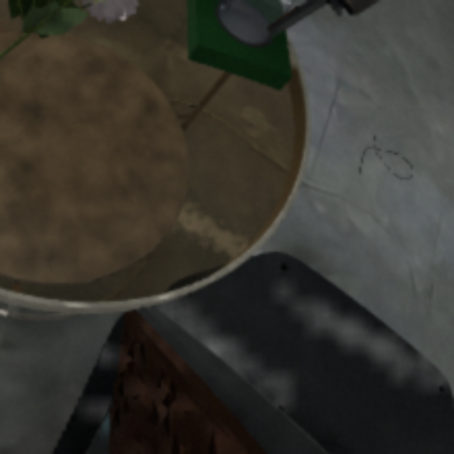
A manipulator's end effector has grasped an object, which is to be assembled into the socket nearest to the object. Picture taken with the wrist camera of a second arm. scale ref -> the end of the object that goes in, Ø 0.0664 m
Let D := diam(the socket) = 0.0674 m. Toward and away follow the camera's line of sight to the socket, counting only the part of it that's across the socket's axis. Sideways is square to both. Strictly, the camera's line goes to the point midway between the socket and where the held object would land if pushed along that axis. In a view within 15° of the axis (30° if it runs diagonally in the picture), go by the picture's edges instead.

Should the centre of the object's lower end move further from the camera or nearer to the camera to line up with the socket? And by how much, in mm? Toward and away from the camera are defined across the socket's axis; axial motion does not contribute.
Unclear from this view: probably between 8.0 mm nearer and 10.0 mm further. A closer look or another angle would help.
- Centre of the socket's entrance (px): (245, 22)
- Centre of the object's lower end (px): (243, 22)
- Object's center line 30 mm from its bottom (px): (253, 7)
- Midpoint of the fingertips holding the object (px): (250, 8)
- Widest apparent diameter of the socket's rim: 58 px
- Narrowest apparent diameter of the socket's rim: 33 px
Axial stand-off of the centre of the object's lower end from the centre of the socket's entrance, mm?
Can't tell exactly at this size: about 0 to 24 mm. A closer look would help.
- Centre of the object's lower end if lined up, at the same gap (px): (245, 21)
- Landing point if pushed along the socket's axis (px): (243, 23)
